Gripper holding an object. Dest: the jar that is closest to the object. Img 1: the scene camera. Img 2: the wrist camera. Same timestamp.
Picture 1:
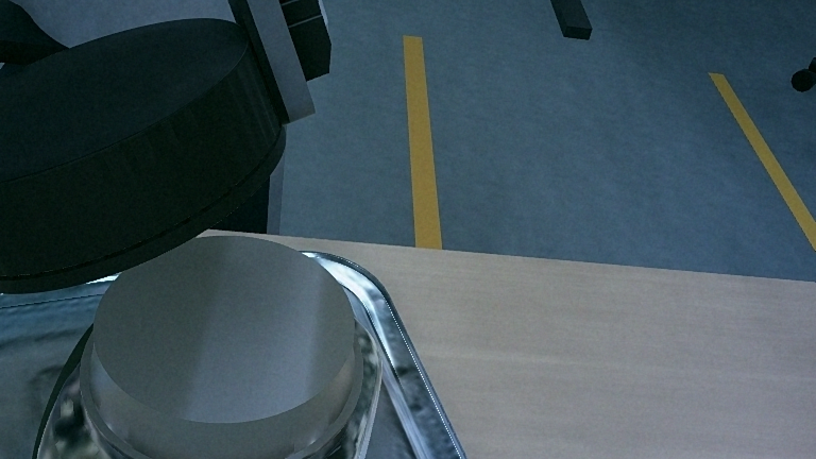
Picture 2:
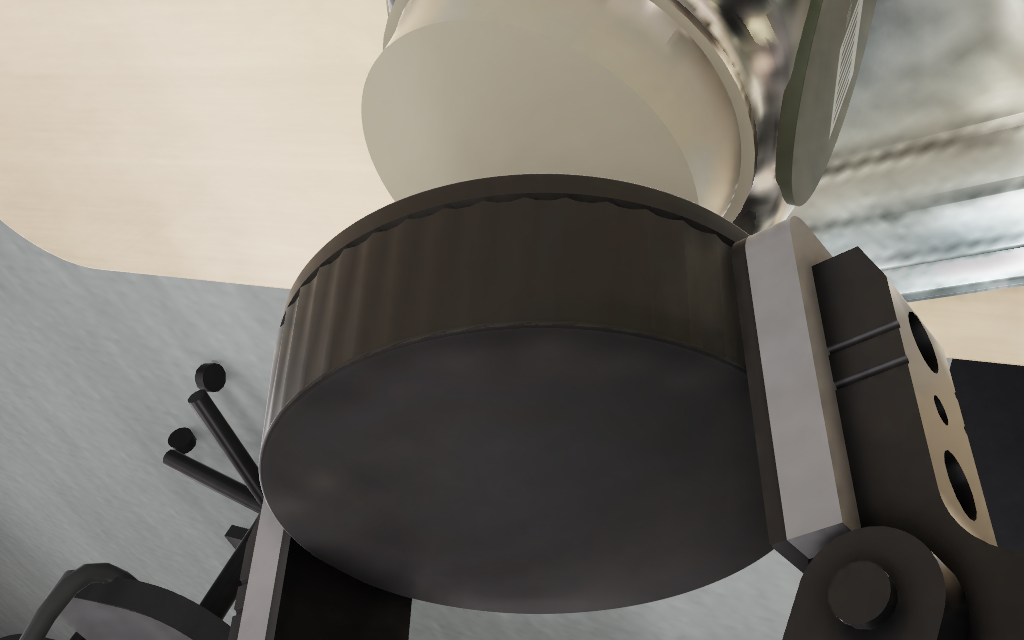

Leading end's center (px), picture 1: (124, 186)
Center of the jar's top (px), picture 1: (228, 318)
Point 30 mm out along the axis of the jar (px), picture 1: (230, 211)
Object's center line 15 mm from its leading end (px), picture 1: (88, 115)
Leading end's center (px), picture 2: (540, 357)
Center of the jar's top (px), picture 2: (523, 178)
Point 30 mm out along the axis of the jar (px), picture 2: (432, 323)
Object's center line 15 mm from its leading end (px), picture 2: (541, 462)
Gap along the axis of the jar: 34.7 mm
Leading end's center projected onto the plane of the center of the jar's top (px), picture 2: (639, 174)
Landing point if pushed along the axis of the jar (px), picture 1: (134, 316)

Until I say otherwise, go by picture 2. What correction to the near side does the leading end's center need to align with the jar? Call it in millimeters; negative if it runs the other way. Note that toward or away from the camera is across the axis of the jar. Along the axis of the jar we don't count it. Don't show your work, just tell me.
-13.3

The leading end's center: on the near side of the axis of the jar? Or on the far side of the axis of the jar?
Near side

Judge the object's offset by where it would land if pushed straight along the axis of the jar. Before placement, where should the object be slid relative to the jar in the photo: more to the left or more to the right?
It should be slid more to the left.

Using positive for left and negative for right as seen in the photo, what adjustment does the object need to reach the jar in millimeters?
+14.2 mm

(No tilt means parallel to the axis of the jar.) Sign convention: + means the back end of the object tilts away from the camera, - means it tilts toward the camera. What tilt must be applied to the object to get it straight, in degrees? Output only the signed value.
+9

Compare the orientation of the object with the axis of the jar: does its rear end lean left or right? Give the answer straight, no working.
Right

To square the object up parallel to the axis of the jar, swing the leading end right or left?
Right
